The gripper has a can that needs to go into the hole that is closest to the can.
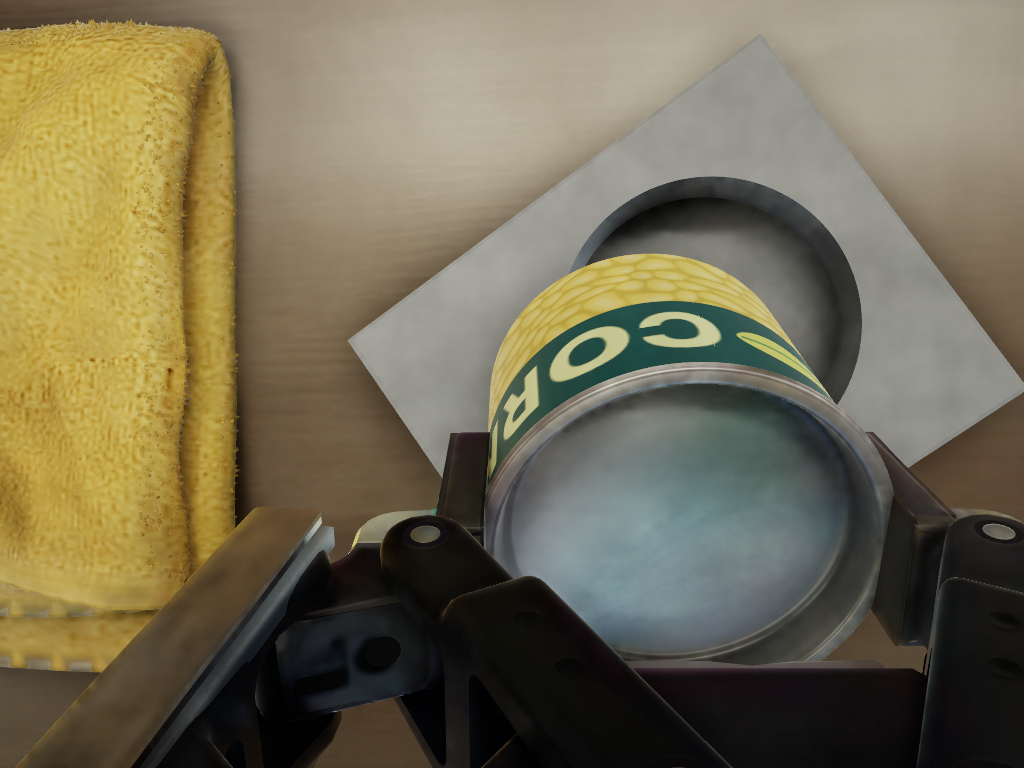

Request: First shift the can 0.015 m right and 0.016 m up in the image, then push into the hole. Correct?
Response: Not yet. Tilt the can's tail end 7° left and 25° up in the image, pivoting on its leading end. Then make that move, and push it straight in.

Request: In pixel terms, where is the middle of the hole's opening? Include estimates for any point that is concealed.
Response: (706, 325)

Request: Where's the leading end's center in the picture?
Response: (639, 396)

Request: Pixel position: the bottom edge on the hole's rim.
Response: (706, 473)

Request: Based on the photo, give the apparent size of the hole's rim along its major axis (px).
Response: 303 px

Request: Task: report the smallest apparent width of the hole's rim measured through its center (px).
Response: 295 px

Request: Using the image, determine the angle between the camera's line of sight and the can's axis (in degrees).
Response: 28°

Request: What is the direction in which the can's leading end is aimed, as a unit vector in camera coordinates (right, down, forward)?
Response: [0.00, -0.44, 0.90]

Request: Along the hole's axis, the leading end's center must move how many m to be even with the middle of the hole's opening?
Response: Can't tell exactly when looking along the axis: about 0.000 to 0.019 m. A look from the side would help.

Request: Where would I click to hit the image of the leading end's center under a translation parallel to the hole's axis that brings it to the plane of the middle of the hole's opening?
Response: (639, 394)

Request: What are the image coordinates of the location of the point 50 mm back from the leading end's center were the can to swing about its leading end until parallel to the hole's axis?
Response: (638, 404)

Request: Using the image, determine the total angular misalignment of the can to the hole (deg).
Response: 26°
